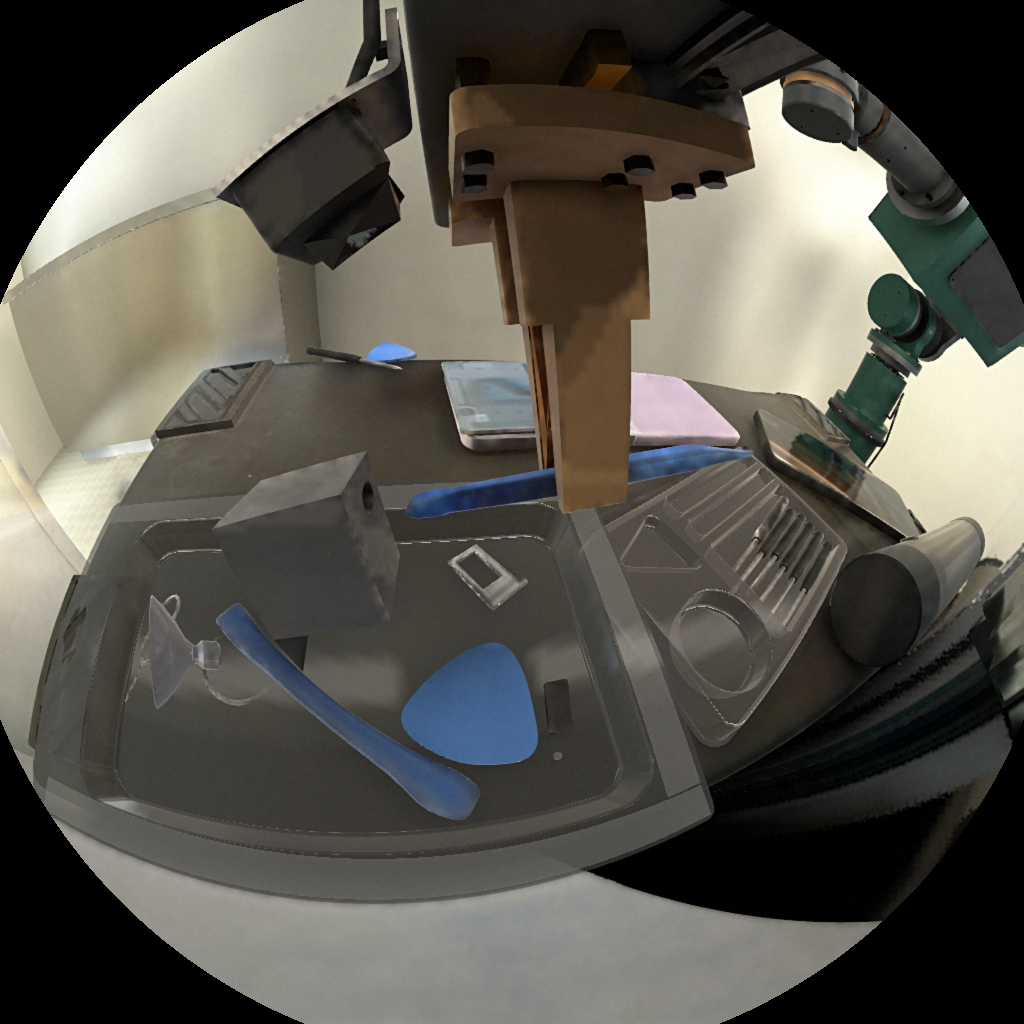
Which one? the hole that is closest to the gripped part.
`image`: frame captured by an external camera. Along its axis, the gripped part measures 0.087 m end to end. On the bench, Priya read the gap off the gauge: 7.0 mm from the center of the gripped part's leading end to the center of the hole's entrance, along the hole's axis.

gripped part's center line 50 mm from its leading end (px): [629, 466]
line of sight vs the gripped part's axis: 79 degrees
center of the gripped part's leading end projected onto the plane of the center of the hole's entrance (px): [375, 514]
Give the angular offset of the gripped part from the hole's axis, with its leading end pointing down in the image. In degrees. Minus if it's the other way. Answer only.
-1
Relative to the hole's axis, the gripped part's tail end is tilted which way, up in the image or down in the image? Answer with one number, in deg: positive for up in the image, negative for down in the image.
-1
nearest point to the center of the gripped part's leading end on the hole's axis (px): [399, 489]
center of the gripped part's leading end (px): [406, 507]
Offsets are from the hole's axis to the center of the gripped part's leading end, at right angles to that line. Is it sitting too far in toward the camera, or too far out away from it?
Too far out away from it
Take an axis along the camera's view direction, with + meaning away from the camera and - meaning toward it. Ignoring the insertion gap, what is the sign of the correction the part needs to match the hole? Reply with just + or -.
-
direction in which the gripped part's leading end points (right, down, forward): [-0.98, 0.19, -0.08]
